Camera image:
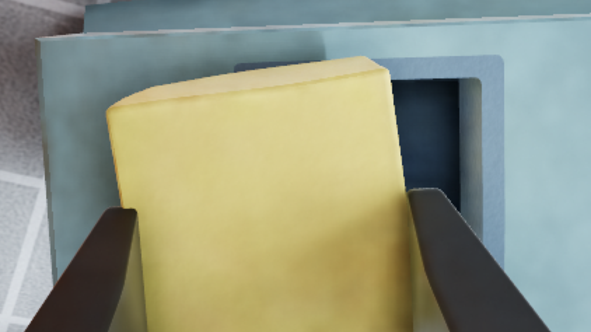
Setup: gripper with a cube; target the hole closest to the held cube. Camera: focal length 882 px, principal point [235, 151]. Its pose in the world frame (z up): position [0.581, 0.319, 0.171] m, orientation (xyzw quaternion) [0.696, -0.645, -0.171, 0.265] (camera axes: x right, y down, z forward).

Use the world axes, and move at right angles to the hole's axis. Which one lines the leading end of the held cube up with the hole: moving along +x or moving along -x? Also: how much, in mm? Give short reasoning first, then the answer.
Move right ≈ 16.0 mm, along [0.14, -0.97, 0.17]
Move down in the image ≈ 2.9 mm, along [-0.89, -0.05, 0.46]
x: 16.0 × 0.14 + 2.9 × -0.89 = -0.3 mm
Answer: -x, 0.3 mm
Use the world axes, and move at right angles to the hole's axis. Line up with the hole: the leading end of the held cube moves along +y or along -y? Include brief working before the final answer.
Move right ≈ 16.0 mm, along [0.14, -0.97, 0.17]
Move down in the image ≈ 2.9 mm, along [-0.89, -0.05, 0.46]
y: 16.0 × -0.97 + 2.9 × -0.05 = -15.7 mm
Answer: -y
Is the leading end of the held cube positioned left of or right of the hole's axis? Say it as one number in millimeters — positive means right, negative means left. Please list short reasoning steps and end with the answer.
Leading end at [271, 175], hole at [370, 189]
Gap along the axis ≈ 4.0 mm
Pushed straight in, it lands at [272, 170]
Its miss has a component of 97.7 px left
Scale that way ≈ 6.11 px/mm
Offset = 97.7 / 6.11 = 16.0 mm
Answer: -16.0
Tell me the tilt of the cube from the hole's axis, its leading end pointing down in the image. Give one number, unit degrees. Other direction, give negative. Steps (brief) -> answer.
Leading end at [271, 175]
30 mm back along its center line: [266, 222]
If it were straight, that would be at [263, 219]
The difference has a component of 3.4 px down in the image
At about 7.69 px/mm, that's 3.4 / 7.69 = 0.4 mm
Its back end leans asin(0.4 / 30) = 1° that way, so its leading end points up in the image
Answer: -1
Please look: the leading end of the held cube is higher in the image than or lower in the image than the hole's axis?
Higher
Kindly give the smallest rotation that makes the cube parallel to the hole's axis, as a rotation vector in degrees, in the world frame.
[-1, 1, 0]
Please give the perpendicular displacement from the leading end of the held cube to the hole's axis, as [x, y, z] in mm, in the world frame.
[-0.3, -15.7, 4.1]
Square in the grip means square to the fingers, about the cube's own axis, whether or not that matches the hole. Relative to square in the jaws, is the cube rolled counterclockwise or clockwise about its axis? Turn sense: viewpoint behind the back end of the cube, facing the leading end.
Counterclockwise
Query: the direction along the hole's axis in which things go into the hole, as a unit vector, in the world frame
[-0.43, -0.22, -0.87]
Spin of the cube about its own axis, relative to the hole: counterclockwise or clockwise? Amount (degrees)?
Counterclockwise, 6°
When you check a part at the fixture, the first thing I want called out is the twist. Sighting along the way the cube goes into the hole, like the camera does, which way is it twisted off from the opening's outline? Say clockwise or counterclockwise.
counterclockwise
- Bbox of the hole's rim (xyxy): [256, 76, 483, 296]
